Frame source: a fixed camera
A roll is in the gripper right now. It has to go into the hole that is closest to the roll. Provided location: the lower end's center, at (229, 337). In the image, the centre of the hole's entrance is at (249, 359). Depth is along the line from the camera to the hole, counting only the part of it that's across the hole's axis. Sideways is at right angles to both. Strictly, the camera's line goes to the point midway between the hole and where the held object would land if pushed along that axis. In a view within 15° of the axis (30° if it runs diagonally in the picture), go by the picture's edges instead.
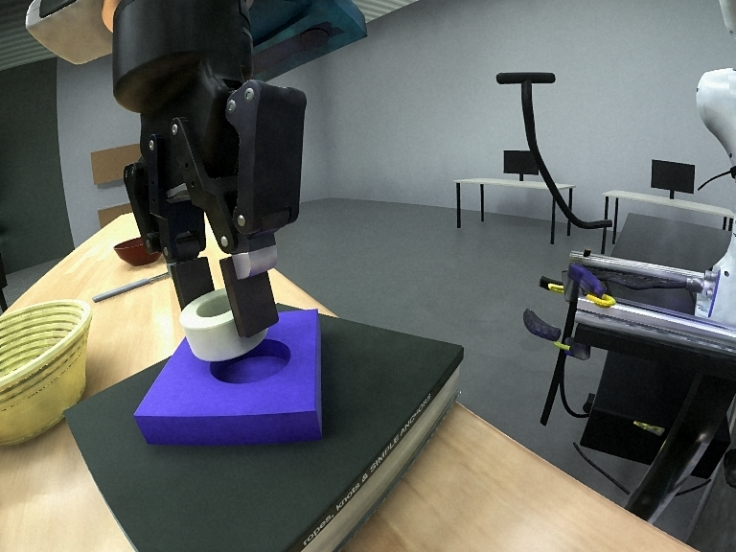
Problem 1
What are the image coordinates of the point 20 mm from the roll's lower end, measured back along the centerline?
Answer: (218, 304)
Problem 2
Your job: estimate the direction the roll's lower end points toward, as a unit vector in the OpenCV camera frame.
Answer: [0.13, 0.91, 0.40]
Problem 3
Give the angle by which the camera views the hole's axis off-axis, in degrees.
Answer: 61°
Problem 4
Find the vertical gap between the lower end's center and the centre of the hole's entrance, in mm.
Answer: 13.8 mm
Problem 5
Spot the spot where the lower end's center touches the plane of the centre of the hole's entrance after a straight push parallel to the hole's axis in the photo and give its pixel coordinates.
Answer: (235, 359)
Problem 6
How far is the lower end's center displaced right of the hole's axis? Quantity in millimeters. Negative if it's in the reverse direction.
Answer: -7.9
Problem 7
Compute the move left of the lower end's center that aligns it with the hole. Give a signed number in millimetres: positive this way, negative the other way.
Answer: -7.9
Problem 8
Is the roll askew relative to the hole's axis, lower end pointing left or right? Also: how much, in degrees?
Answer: right, 6°
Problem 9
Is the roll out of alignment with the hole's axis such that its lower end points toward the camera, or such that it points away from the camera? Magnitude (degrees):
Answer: away, 3°
